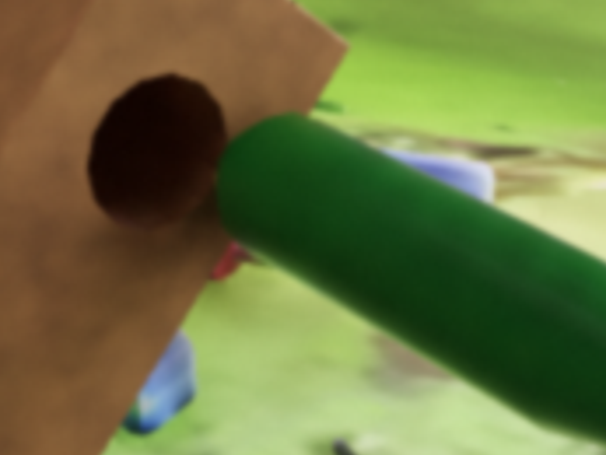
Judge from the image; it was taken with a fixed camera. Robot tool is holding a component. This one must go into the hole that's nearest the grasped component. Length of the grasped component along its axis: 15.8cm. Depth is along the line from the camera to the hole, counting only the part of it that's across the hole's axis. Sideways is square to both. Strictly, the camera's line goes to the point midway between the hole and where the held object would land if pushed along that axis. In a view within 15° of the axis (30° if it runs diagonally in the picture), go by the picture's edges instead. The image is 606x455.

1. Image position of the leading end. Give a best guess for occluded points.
(249, 167)
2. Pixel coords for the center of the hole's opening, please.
(158, 153)
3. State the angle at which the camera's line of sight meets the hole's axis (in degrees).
39°
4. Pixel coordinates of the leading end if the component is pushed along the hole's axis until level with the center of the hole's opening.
(247, 166)
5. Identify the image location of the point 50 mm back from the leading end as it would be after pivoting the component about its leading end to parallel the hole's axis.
(560, 339)
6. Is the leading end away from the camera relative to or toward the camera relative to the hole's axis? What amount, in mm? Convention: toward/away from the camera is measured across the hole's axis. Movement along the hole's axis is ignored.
away, 12.4 mm
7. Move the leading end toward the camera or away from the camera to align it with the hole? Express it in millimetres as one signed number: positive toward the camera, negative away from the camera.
12.4
